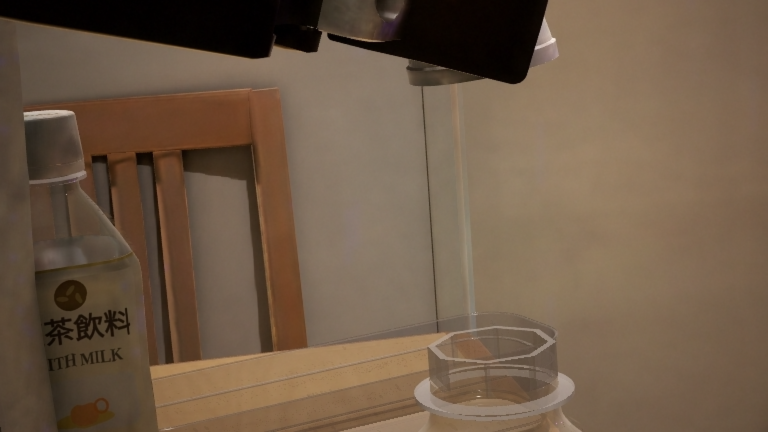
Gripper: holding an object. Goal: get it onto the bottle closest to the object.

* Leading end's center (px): [483, 70]
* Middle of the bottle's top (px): [491, 343]
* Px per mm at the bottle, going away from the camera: 1.4
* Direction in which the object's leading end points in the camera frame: [0.22, 0.95, 0.21]
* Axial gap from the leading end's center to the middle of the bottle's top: 0.052 m
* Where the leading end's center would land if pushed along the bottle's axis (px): [498, 326]
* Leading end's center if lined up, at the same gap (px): [475, 77]
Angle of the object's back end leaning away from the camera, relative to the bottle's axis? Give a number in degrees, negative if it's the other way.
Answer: -1
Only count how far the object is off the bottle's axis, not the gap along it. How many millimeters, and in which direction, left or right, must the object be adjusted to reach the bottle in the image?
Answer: 2 mm, left
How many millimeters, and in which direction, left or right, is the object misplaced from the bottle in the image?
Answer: 2 mm, right
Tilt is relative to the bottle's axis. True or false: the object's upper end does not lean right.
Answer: true
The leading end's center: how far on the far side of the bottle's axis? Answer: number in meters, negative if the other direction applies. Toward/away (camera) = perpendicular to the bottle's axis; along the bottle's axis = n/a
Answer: 0.011
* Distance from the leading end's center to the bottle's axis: 0.012 m
